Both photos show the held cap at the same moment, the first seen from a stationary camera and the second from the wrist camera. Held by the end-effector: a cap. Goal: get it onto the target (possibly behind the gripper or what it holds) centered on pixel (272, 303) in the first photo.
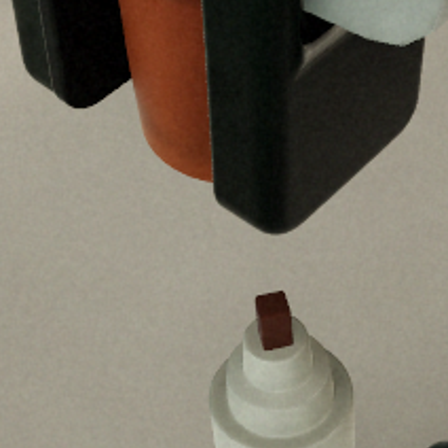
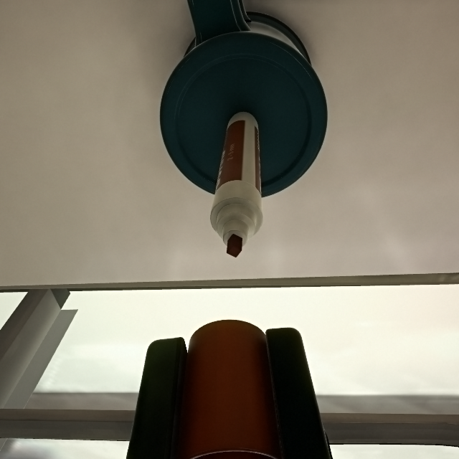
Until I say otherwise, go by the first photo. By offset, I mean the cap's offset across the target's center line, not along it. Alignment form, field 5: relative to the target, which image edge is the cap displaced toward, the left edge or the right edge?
Left edge
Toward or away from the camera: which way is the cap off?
Toward the camera
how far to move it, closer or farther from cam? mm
farther, 1.8 mm
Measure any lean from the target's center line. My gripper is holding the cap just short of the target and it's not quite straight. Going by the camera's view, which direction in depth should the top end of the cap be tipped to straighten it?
Away from the camera
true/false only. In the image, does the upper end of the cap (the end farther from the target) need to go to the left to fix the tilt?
true
